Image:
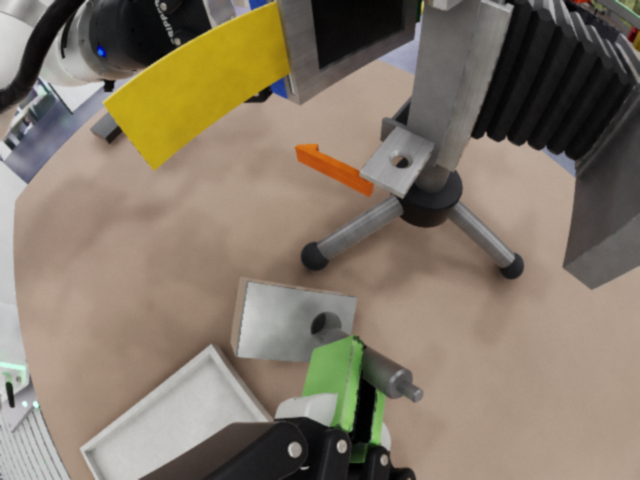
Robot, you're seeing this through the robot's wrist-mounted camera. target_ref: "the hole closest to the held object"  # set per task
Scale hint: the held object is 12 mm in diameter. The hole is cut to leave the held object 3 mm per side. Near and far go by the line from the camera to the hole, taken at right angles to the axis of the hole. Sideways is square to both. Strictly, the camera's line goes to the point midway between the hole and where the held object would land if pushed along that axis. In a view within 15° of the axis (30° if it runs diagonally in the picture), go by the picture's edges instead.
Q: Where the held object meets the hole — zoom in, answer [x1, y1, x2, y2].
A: [290, 290, 400, 400]
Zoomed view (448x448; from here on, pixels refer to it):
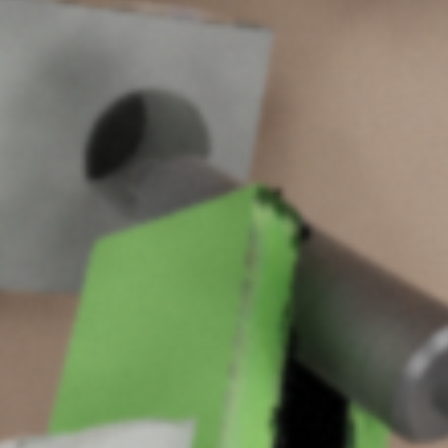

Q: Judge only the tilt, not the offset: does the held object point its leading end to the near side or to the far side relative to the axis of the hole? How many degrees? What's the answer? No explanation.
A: 4 deg to the near side

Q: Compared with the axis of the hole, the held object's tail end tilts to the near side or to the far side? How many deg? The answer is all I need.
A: 4 deg to the far side

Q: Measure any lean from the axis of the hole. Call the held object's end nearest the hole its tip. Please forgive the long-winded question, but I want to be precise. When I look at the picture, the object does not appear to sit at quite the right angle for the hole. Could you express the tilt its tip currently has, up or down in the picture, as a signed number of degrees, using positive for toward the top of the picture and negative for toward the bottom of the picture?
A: +3°

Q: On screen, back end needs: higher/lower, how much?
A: Higher, 3°

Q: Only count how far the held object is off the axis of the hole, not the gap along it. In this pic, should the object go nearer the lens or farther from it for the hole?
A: Farther

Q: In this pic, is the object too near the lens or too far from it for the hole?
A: Too near
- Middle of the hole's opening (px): [148, 155]
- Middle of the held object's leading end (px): [144, 176]
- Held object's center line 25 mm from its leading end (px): [245, 248]
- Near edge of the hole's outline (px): [94, 123]
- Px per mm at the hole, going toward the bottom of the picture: 7.6
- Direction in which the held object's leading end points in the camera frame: [-0.42, -0.04, 0.91]
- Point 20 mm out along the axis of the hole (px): [220, 194]
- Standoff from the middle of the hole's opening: 4.9 mm
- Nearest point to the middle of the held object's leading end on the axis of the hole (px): [164, 163]
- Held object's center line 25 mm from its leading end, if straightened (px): [240, 231]
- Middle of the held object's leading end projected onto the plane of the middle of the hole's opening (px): [128, 166]
